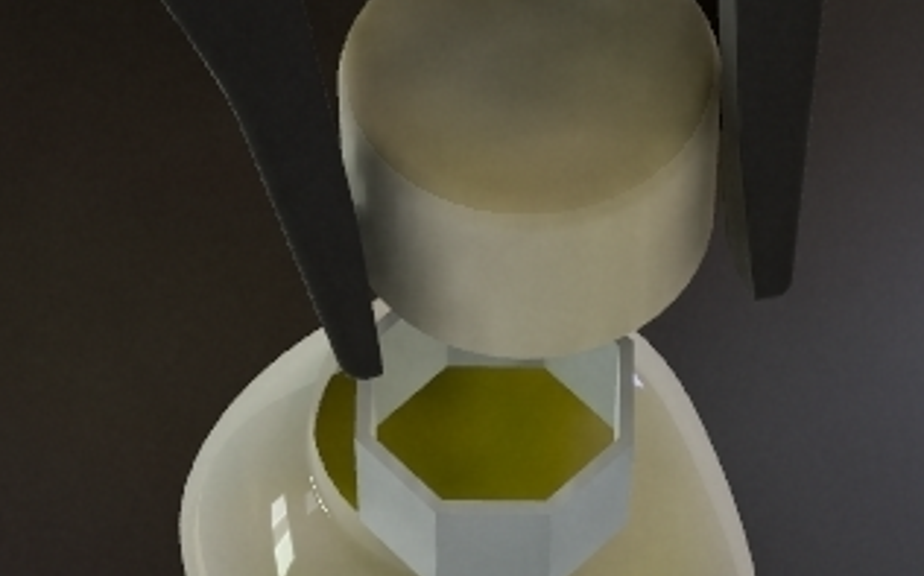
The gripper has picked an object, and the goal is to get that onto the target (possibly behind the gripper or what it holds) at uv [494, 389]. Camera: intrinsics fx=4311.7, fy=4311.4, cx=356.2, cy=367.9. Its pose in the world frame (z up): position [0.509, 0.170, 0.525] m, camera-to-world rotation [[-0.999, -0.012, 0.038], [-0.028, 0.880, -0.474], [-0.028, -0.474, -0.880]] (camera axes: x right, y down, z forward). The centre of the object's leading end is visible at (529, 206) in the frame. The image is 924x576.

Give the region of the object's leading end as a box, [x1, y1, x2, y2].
[346, 61, 713, 358]
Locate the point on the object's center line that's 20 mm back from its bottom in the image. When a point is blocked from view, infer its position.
(527, 68)
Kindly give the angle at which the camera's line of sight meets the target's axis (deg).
28.0°
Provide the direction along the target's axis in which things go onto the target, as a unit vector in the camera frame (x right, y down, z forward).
[0.03, 0.47, 0.88]
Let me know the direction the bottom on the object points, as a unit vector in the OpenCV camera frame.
[0.04, 0.57, 0.82]
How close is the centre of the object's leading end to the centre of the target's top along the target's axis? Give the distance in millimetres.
24.4 mm
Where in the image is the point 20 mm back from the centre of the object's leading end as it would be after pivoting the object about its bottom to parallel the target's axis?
(531, 89)
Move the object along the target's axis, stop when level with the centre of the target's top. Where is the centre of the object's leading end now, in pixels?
(527, 334)
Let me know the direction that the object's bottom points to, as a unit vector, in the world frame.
[-0.02, 0.11, -0.99]
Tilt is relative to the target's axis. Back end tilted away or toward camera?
away
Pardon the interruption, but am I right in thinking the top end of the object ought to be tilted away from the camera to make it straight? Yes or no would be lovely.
No
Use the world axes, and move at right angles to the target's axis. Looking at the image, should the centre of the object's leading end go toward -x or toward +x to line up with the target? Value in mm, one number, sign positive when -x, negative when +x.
-3.2
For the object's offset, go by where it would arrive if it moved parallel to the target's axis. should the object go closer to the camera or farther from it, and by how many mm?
closer to the camera, 6.0 mm
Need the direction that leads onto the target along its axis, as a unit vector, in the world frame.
[0.00, 0.00, -1.00]
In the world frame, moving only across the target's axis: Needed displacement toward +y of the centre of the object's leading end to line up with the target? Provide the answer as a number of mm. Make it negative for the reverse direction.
6.0
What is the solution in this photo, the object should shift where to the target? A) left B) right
A
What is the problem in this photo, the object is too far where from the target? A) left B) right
B
